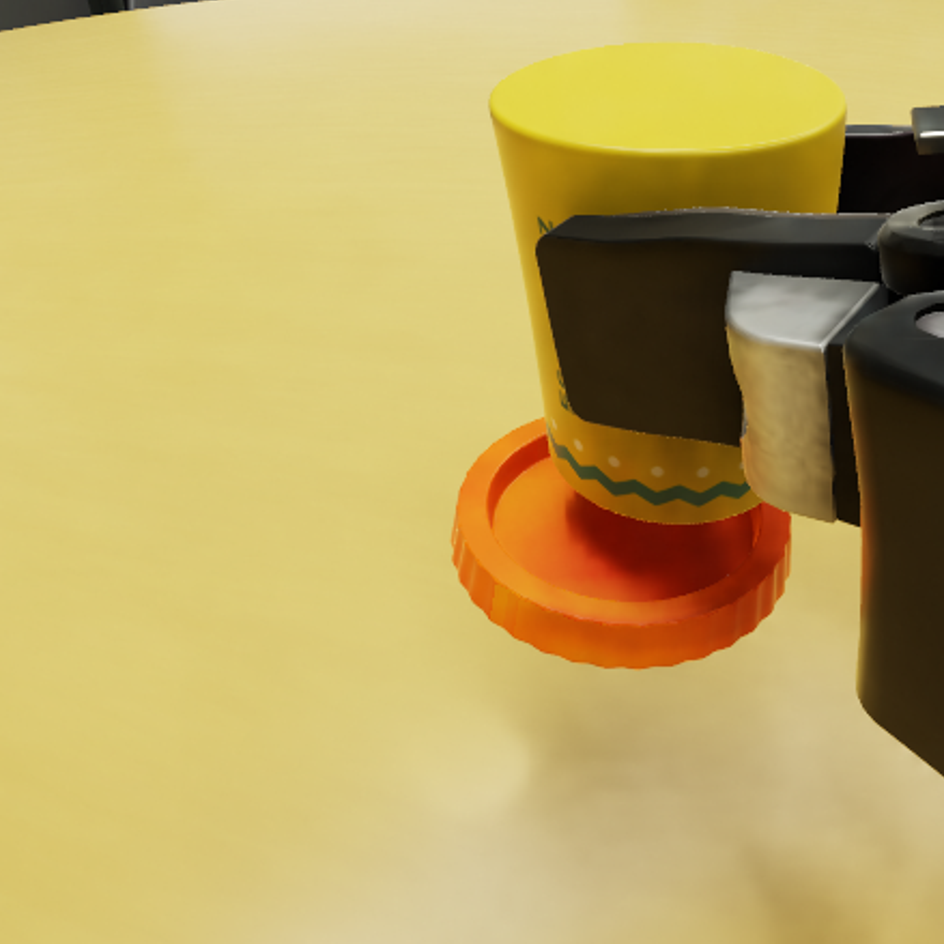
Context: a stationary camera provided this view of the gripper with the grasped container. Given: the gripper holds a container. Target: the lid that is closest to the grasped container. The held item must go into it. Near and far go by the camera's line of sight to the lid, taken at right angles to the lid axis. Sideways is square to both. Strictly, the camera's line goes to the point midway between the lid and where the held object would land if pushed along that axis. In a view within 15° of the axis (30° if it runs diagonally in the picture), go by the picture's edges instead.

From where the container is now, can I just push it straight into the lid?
Not yet. Shift the container 5.9 mm to the left and 3.8 mm toward the viewer. Then push it straight in.
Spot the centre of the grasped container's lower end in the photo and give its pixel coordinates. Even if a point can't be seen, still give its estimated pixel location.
[670, 442]
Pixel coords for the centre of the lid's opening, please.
[624, 500]
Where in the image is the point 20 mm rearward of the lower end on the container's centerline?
[674, 312]
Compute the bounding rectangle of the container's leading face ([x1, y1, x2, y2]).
[548, 374, 792, 526]
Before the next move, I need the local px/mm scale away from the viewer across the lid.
4.5
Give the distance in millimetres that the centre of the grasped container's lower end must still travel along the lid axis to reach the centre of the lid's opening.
7.6 mm
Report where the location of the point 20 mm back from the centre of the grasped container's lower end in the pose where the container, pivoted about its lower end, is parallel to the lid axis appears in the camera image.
[677, 310]
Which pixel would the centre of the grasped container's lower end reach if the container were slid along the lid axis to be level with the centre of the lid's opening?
[667, 487]
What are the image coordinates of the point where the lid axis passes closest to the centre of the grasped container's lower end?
[627, 455]
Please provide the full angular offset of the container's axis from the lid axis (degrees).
2
